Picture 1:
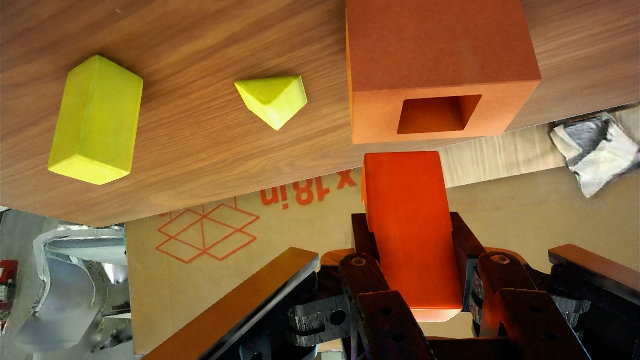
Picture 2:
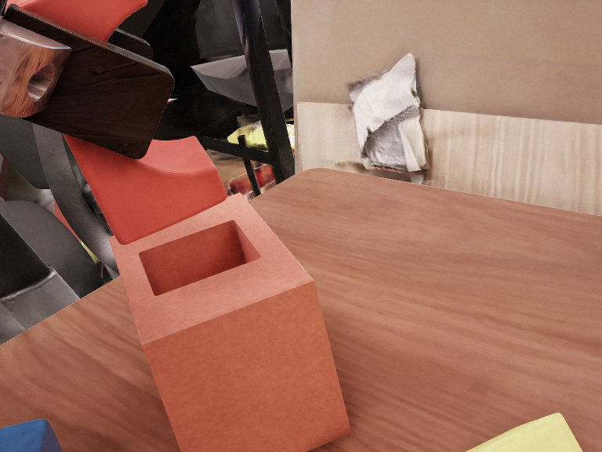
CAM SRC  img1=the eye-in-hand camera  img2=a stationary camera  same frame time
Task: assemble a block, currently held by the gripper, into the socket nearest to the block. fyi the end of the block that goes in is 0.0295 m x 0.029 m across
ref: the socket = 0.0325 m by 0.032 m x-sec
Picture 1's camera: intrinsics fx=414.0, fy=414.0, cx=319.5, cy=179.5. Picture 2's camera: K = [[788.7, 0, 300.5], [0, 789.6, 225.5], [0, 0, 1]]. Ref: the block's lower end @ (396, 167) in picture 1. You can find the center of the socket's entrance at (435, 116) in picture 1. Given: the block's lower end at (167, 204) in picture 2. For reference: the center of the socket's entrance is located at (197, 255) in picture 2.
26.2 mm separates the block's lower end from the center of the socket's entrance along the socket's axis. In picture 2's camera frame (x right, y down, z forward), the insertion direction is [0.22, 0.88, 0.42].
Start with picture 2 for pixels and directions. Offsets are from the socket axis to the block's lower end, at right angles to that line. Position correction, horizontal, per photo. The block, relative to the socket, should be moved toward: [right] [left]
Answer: Right
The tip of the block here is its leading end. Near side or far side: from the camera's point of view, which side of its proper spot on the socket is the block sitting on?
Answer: Near side
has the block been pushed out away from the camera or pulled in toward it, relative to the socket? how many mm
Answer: pulled in toward the camera, 21.0 mm
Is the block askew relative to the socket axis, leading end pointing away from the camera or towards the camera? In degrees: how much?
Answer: Away, 1°
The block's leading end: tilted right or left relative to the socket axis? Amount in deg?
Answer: Right, 6°
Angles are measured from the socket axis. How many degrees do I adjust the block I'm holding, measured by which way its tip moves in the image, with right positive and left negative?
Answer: -6°
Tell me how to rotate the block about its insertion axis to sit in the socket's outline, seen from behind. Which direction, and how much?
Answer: Counterclockwise, 2 degrees
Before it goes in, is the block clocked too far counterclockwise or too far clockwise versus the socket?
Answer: clockwise
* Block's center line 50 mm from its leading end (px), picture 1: (410, 287)
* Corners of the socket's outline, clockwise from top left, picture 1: (403, 99), (482, 94), (463, 130), (396, 134)
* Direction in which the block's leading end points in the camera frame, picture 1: [-0.01, -0.89, 0.46]
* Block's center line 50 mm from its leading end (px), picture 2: (84, 21)
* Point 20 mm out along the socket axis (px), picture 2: (178, 195)
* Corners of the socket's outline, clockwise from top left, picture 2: (137, 252), (233, 219), (262, 257), (154, 296)
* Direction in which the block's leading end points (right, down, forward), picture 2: [0.31, 0.84, 0.45]
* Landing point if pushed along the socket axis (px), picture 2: (195, 289)
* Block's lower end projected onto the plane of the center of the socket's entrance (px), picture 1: (390, 113)
